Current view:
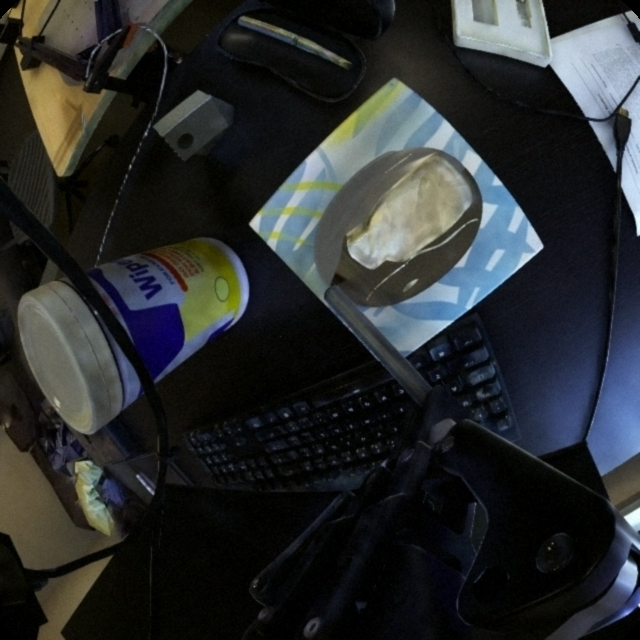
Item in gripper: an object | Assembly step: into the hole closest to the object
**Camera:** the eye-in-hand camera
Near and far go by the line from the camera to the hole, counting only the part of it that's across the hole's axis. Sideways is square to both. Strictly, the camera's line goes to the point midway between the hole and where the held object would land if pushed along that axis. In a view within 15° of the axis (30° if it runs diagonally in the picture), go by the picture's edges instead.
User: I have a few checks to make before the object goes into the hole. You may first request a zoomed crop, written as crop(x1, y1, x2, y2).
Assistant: crop(110, 50, 400, 340)
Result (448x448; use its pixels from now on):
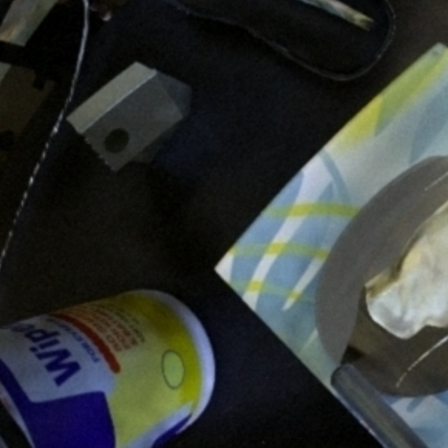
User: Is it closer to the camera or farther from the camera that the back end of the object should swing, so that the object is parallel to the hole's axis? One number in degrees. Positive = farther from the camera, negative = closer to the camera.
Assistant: +1.6
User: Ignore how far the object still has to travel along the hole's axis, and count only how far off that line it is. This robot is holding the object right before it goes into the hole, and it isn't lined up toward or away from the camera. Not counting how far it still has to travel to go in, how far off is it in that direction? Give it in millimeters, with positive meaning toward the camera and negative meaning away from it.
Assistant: +3.3 mm
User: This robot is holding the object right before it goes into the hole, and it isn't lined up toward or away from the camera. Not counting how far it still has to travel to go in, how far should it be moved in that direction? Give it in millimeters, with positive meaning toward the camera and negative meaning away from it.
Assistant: -3.3 mm
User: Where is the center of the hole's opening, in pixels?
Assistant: (116, 141)
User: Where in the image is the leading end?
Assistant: (337, 370)
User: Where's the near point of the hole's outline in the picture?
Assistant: (108, 133)
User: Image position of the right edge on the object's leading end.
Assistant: (347, 361)
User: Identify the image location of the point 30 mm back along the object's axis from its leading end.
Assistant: (402, 441)
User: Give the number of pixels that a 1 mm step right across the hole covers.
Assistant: 1.9
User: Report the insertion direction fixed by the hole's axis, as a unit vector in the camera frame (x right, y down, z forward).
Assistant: [-0.64, -0.71, 0.30]
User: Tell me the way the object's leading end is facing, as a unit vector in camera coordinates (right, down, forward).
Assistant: [-0.62, -0.71, 0.32]
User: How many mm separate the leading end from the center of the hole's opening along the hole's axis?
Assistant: 185.5 mm
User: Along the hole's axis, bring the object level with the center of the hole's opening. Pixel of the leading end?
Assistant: (109, 140)
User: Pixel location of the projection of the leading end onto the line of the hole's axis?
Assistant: (345, 368)
